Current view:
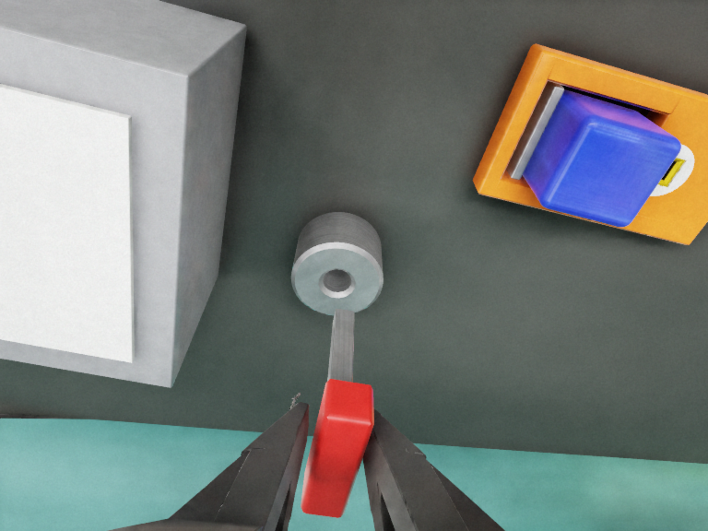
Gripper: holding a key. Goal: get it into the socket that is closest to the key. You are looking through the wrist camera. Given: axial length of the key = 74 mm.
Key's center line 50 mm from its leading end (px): (338, 409)
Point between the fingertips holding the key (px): (337, 423)
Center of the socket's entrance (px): (337, 283)

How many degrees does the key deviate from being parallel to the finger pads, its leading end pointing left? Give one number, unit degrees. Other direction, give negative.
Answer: -2
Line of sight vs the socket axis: 38 degrees

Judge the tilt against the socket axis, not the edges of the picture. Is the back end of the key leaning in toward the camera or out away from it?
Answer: toward

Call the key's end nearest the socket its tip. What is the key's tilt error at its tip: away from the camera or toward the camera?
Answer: The tip is off by 4° away from the camera.
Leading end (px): (343, 316)

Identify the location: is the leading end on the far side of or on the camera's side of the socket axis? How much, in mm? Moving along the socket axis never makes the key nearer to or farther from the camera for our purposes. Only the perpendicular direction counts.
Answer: Camera's side, 5.5 mm

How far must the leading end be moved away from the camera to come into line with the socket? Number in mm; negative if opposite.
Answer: +5.5
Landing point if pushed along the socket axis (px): (345, 274)
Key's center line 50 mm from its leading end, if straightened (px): (339, 416)
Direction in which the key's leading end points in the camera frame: [0.02, -0.52, 0.85]
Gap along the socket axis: 29.3 mm
